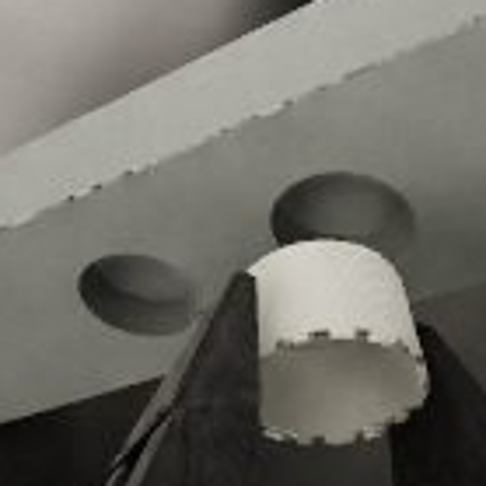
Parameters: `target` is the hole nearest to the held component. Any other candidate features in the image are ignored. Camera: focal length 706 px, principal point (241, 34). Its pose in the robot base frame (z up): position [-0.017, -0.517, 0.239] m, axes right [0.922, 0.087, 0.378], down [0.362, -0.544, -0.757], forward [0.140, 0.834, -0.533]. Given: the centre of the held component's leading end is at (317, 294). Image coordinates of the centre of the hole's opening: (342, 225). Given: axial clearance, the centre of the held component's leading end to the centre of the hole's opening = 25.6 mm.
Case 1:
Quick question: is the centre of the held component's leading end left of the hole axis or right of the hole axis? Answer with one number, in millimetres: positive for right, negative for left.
-4.6

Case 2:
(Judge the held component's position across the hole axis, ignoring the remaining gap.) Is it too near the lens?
Yes

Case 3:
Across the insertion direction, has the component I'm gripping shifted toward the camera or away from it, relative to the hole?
It has shifted toward the camera.

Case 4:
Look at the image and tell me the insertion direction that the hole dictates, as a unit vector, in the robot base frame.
[0.03, 1.00, 0.00]

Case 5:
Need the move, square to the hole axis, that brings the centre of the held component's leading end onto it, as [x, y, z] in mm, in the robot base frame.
[8.5, -0.3, -7.0]

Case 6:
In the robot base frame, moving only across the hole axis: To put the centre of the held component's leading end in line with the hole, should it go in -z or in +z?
-z
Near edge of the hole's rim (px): (343, 172)
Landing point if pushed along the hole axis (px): (320, 190)
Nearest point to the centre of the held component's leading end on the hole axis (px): (342, 331)
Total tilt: 9°
